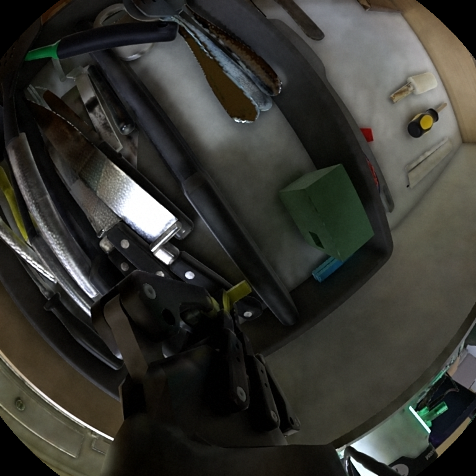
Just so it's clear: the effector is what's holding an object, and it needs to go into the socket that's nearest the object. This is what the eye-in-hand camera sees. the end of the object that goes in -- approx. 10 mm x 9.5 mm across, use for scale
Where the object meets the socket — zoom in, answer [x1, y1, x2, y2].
[190, 180, 360, 350]
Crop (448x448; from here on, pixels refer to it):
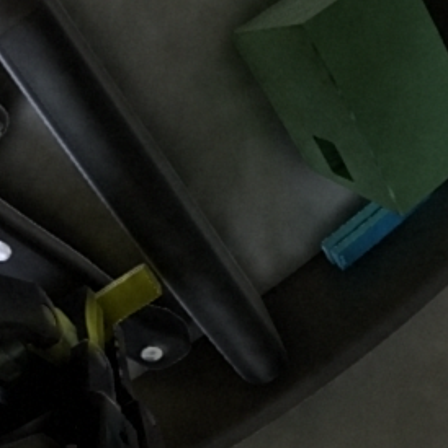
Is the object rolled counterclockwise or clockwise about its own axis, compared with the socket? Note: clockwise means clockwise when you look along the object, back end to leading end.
counterclockwise
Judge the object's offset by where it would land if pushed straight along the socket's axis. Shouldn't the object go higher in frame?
No
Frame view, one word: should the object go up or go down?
down
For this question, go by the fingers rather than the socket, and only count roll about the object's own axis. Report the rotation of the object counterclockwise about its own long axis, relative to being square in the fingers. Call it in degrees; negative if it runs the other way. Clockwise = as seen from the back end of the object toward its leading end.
15
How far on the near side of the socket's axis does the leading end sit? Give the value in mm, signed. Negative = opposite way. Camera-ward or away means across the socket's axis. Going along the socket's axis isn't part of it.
-3
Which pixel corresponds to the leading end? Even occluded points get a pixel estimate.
(153, 277)
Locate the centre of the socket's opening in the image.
(333, 158)
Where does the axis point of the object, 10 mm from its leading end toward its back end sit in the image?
(125, 295)
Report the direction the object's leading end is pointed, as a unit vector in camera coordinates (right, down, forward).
[0.83, -0.56, -0.03]
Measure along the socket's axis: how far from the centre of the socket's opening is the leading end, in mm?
63 mm
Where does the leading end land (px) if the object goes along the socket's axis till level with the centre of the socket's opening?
(327, 154)
